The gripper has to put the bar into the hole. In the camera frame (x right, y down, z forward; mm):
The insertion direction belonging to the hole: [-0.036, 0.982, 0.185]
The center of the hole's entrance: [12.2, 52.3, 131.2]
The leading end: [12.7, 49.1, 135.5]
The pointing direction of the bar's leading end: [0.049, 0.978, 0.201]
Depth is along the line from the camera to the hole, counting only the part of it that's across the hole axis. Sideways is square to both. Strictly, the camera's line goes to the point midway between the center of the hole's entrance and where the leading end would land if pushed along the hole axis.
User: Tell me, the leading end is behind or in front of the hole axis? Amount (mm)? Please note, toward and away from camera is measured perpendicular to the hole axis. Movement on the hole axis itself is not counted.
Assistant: behind, 5 mm
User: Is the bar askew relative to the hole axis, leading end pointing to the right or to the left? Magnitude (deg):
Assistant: right, 5 deg
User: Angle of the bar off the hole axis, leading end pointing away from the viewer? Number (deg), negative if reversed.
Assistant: 2
